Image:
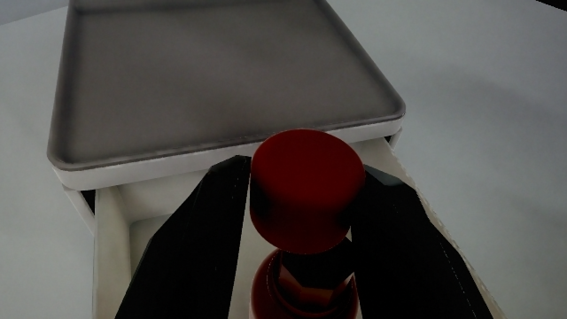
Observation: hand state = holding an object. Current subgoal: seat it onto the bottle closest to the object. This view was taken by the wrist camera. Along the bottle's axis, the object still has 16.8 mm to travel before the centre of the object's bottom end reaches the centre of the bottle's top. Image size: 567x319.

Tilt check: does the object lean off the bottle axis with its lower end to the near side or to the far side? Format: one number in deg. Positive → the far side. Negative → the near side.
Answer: -5
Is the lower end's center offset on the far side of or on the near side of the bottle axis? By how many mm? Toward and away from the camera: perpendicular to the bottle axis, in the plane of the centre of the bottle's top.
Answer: 2.7 mm to the far side
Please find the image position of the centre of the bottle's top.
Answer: [318, 252]
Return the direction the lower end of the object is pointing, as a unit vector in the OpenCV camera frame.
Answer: [-0.08, 0.72, 0.69]
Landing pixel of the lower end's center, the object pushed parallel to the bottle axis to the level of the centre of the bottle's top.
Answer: [294, 237]
